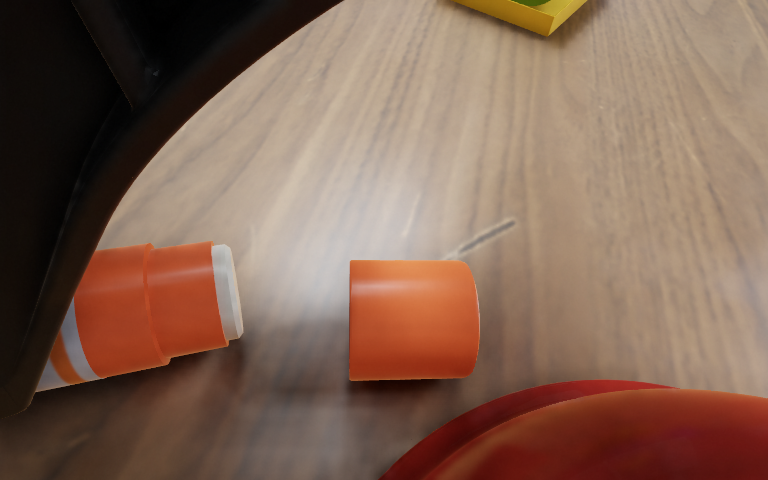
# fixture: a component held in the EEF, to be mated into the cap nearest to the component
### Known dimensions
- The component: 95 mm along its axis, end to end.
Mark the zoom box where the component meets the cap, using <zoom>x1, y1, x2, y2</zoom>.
<zoom>0, 60, 420, 480</zoom>
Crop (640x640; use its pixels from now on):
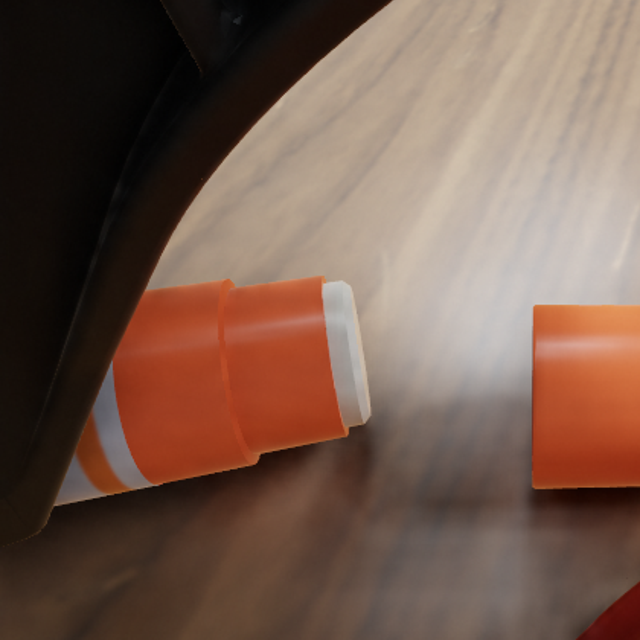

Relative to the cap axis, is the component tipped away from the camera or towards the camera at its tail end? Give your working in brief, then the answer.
If it were straight, the component would be seen about 103° from end-on
It's seen about 92° from end-on
Its tail end leans 103 - 92 = 11° towards the camera, so its leading end points away from the camera
Answer: towards

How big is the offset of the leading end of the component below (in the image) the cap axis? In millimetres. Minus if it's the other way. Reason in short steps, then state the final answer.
Leading end at (360, 350), cap at (532, 395)
Gap along the axis ≈ 24.8 mm
Pushed straight in, it lands at (532, 349)
Its miss has a component of 45.1 px up in the image
Scale that way ≈ 6.91 px/mm
Offset = 45.1 / 6.91 = 6.5 mm
Answer: -6.5

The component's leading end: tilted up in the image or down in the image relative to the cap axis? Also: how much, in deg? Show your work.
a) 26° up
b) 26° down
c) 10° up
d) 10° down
Leading end at (360, 350)
30 mm back along its center line: (128, 390)
If it were straight, that would be at (144, 351)
The difference has a component of 38.5 px down in the image
At about 7.34 px/mm, that's 38.5 / 7.34 = 5.2 mm
Its tail end leans asin(5.2 / 30) = 10° that way, so its leading end points up in the image
Answer: c
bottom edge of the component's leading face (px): (371, 422)
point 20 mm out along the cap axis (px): (391, 396)
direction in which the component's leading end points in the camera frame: [0.95, -0.15, 0.27]
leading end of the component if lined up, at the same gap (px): (357, 396)
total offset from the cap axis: 6.6 mm
